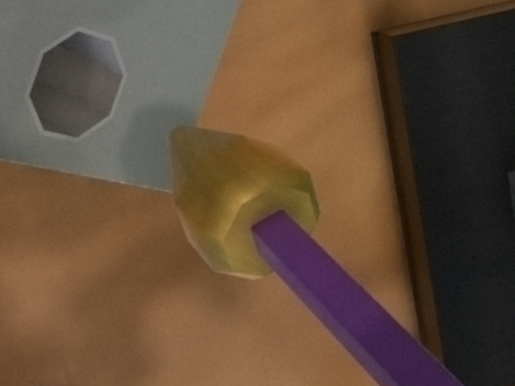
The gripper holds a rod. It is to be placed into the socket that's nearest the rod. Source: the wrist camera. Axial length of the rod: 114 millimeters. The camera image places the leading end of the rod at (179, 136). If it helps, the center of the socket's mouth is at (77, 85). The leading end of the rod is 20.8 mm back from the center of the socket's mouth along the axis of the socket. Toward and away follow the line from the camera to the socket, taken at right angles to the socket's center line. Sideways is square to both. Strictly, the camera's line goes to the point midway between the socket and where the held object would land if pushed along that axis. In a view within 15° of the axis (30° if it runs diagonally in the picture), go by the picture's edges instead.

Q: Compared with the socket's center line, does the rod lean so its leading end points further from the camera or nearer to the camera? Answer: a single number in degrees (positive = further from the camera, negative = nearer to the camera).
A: 9
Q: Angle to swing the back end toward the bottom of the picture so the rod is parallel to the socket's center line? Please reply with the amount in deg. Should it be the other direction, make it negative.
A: -12
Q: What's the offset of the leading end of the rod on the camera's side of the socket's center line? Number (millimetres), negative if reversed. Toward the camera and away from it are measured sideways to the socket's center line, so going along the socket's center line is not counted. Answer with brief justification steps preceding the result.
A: Leading end at (179, 136), socket at (77, 85)
Gap along the axis ≈ 20.8 mm
Pushed straight in, it lands at (80, 87)
Its miss has a component of 3.2 px further from the camera
Scale that way ≈ 6.03 px/mm
Offset = 3.2 / 6.03 = 0.5 mm
So: -0.5
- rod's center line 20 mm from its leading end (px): (261, 221)
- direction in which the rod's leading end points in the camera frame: [-0.41, -0.41, 0.81]
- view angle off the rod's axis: 37°
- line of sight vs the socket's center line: 38°
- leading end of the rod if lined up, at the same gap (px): (176, 134)
